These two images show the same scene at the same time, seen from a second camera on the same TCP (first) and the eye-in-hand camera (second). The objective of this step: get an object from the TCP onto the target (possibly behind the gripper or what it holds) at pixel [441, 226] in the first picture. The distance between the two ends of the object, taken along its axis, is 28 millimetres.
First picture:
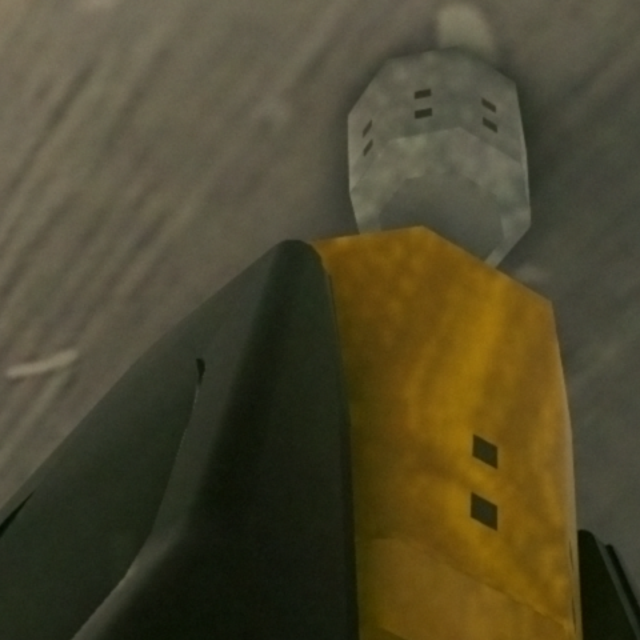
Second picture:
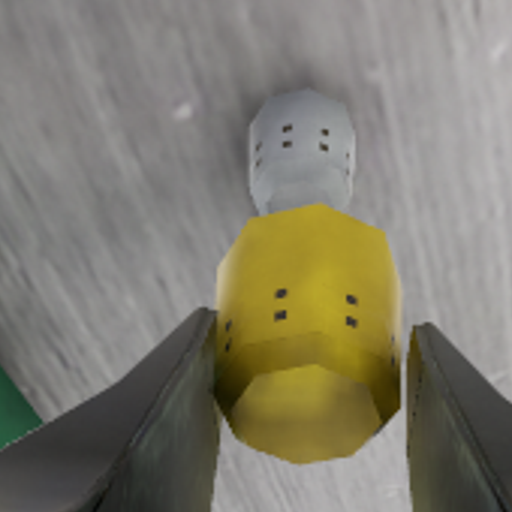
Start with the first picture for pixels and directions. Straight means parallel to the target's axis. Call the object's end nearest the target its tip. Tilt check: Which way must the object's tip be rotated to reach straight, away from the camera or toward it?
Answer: The tip must be rotated 3° away from the camera.

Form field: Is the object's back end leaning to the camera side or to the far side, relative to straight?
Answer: The back end leans 3° to the far side.

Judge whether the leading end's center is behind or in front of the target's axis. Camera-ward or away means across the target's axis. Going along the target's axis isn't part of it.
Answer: behind

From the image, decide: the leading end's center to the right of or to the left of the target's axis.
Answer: left

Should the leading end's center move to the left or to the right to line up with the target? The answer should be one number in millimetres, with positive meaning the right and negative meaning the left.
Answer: 4.5

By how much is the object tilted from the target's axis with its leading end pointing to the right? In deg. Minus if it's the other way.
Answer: 3

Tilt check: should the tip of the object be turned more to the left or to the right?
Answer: left
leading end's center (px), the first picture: [384, 377]
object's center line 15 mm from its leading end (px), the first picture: [367, 540]
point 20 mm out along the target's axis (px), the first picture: [447, 365]
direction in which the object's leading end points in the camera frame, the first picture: [0.13, -0.54, 0.83]
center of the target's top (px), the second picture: [299, 207]
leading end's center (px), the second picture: [310, 275]
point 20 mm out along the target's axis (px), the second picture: [297, 295]
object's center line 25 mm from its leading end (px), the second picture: [306, 400]
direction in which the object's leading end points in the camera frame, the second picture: [-0.03, -0.63, 0.77]
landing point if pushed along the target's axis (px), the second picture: [311, 188]
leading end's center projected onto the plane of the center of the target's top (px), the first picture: [390, 238]

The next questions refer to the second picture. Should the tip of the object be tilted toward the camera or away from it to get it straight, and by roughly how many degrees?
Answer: Toward the camera, 4°

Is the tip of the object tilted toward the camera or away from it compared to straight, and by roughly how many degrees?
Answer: Away from the camera, 4°

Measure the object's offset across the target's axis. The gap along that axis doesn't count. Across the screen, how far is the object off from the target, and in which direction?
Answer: 1.9 mm to the right

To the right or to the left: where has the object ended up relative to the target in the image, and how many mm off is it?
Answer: To the right, 1.9 mm
